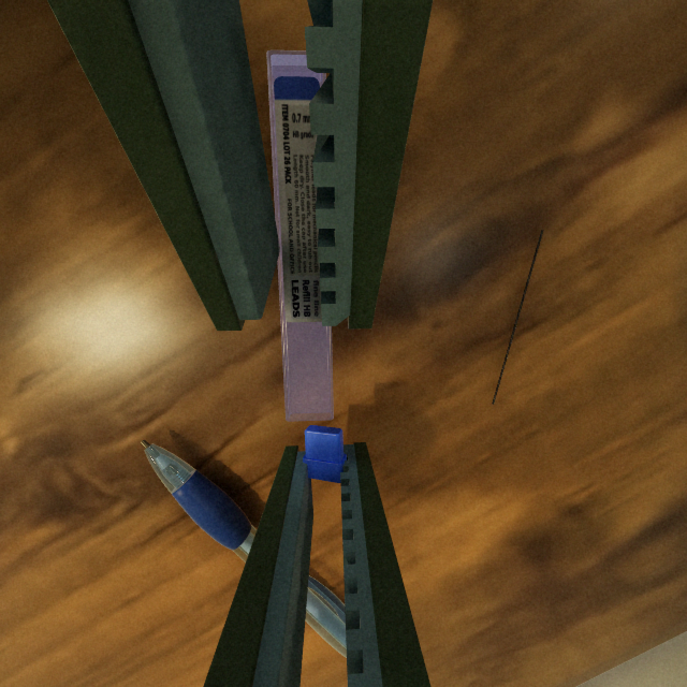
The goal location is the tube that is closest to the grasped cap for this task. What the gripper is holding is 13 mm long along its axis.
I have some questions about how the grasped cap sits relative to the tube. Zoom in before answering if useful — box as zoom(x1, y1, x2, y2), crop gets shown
zoom(250, 390, 370, 510)
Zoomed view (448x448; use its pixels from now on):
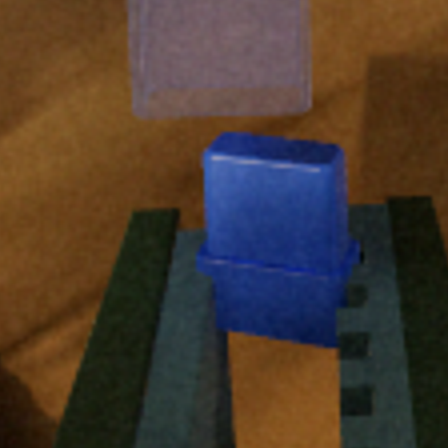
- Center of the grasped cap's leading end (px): [273, 148]
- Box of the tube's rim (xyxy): [141, 83, 302, 115]
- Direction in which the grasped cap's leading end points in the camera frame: [-0.03, -0.99, -0.17]

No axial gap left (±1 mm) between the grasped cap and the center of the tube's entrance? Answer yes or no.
No
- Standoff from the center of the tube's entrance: 6 mm
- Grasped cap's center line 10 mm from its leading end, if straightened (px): [278, 284]
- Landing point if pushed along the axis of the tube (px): [271, 67]

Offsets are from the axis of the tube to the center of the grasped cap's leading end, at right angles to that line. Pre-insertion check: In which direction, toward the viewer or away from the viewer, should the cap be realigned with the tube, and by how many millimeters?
Toward the viewer, 5 mm

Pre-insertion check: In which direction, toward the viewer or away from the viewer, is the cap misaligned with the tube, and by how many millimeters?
Away from the viewer, 5 mm

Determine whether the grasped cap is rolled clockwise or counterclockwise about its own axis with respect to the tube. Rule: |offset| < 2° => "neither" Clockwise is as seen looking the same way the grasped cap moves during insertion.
Counterclockwise

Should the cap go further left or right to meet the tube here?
left

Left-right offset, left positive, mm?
-3 mm

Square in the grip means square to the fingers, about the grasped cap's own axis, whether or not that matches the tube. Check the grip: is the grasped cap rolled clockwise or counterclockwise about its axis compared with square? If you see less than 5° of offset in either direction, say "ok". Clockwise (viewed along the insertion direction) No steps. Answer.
Counterclockwise

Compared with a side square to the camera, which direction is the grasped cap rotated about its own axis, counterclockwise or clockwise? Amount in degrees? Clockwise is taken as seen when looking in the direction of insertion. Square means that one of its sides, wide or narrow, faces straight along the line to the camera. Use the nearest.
Counterclockwise, 21°

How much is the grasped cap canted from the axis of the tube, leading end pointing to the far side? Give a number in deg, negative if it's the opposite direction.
0
